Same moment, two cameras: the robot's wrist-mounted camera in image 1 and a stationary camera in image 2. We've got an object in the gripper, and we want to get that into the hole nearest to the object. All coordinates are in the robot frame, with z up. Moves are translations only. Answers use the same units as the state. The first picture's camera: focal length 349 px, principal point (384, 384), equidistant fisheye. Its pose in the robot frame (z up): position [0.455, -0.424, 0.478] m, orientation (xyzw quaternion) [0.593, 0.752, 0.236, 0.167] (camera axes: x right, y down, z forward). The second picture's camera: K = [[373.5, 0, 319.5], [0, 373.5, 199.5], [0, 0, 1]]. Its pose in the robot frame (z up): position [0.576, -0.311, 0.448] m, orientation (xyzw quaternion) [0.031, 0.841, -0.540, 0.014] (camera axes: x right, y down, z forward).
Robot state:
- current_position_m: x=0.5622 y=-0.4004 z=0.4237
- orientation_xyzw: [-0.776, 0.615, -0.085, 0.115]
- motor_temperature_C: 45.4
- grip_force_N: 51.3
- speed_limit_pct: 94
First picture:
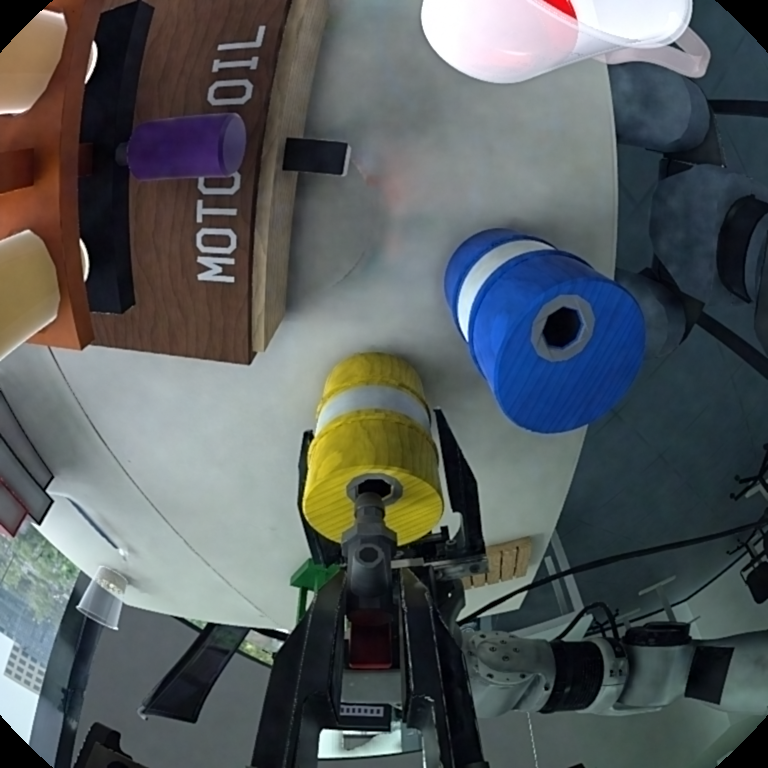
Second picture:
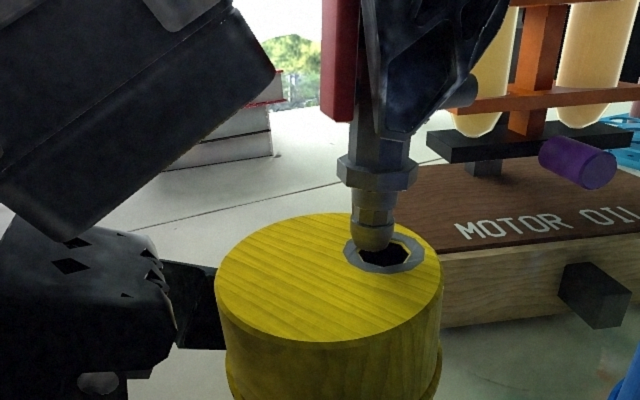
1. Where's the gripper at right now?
x=0.5622 y=-0.4004 z=0.4237
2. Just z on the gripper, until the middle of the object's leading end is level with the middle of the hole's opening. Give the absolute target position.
x=0.5622 y=-0.4004 z=0.4219
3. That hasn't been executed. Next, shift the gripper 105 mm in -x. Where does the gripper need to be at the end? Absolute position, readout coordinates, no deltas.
x=0.4572 y=-0.4004 z=0.4237
